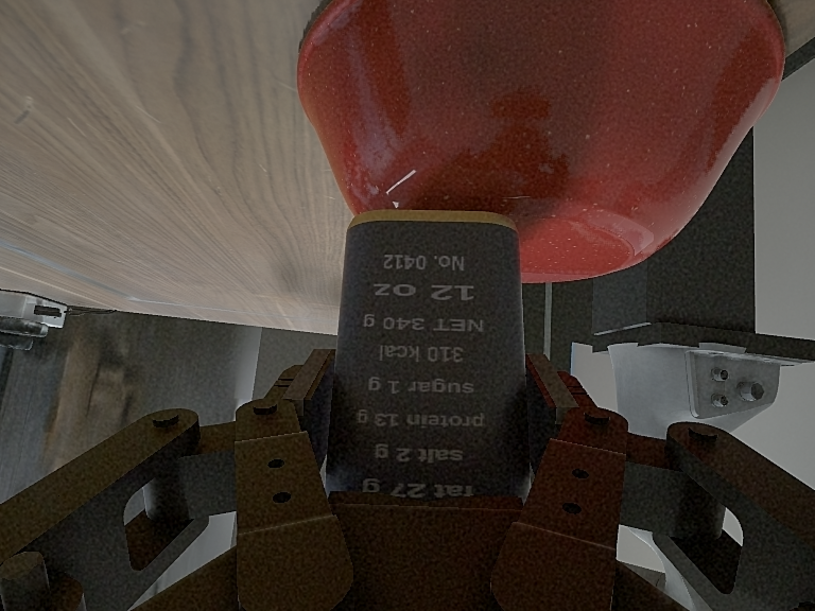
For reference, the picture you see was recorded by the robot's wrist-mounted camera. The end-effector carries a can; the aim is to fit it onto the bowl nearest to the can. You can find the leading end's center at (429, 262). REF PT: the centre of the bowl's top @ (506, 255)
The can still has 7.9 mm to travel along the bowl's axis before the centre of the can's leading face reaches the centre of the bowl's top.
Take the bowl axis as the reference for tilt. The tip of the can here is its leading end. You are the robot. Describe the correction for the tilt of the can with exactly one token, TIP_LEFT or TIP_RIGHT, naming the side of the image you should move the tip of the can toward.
TIP_RIGHT

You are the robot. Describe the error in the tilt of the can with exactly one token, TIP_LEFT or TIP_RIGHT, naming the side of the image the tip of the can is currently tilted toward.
TIP_LEFT

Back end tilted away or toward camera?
toward

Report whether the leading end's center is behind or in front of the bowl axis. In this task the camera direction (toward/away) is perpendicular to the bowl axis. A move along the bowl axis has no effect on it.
in front

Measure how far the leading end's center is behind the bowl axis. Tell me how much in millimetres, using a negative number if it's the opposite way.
-12.6

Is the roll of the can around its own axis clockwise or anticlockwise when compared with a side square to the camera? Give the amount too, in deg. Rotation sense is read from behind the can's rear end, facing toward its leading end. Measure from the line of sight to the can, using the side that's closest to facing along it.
clockwise, 1°

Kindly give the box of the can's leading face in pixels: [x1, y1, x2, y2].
[344, 206, 523, 296]

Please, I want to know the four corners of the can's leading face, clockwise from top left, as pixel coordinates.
(344, 206), (523, 209), (481, 296), (374, 293)

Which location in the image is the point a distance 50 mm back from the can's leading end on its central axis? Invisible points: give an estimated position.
(426, 412)

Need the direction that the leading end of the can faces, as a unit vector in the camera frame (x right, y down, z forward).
[0.03, -0.97, 0.22]

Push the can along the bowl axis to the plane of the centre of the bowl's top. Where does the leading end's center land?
(432, 240)
